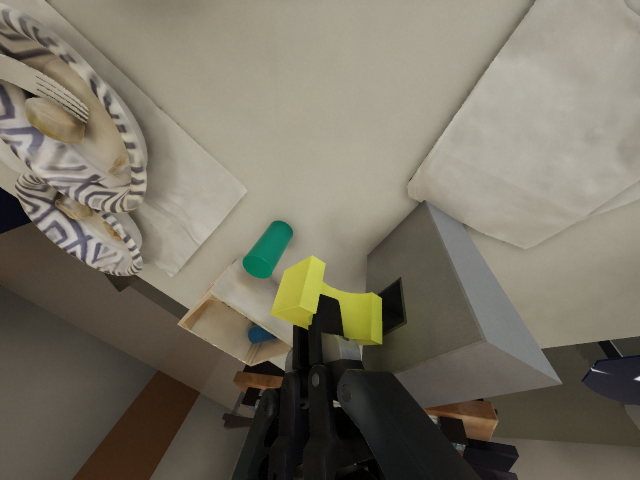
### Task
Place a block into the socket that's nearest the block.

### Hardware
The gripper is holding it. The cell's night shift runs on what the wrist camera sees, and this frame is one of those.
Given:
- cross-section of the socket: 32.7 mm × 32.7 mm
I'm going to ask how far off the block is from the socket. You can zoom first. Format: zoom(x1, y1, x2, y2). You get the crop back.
zoom(260, 230, 450, 420)
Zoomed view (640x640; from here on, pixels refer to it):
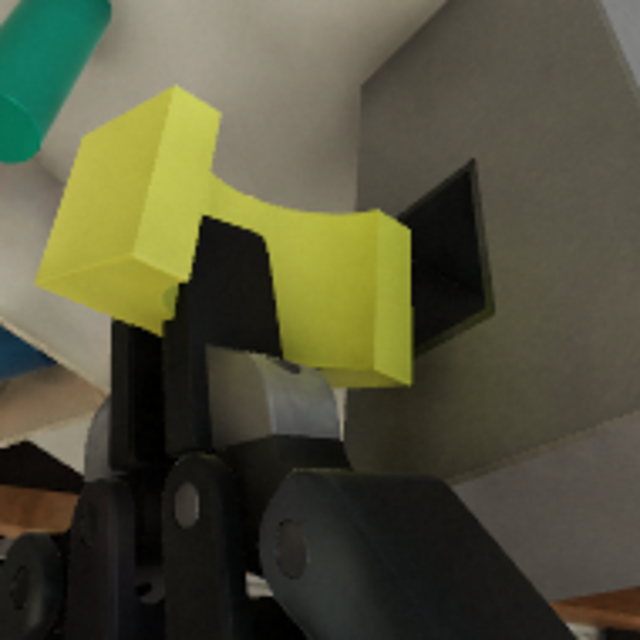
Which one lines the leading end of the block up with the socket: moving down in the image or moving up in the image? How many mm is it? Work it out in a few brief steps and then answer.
Leading end at (350, 310), socket at (421, 268)
Gap along the axis ≈ 11.4 mm
Pushed straight in, it lands at (398, 335)
Its miss has a component of 70.2 px down in the image
Scale that way ≈ 5.0 px/mm
Offset = 70.2 / 5.0 = 14.0 mm
Final answer: 14.0 mm up
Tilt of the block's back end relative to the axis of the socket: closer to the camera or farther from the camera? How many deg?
18 deg closer
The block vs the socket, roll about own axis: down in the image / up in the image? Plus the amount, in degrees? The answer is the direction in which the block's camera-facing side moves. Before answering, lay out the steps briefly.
Across its leading end, its midline runs from (347, 389) to (353, 241)
Matched to the socket, that would run from (358, 387) to (344, 244)
So it's rolled about 11° down in the image
Final answer: 11 deg down
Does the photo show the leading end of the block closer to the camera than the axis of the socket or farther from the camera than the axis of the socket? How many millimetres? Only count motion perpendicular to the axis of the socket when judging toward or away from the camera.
1.6 mm closer
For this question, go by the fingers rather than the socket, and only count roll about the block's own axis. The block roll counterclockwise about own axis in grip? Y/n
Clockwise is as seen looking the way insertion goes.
No
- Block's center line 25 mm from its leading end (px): (260, 264)
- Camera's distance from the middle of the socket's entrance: 15.7 cm
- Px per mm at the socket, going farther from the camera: 2.7
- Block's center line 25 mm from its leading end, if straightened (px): (243, 254)
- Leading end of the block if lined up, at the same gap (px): (375, 244)
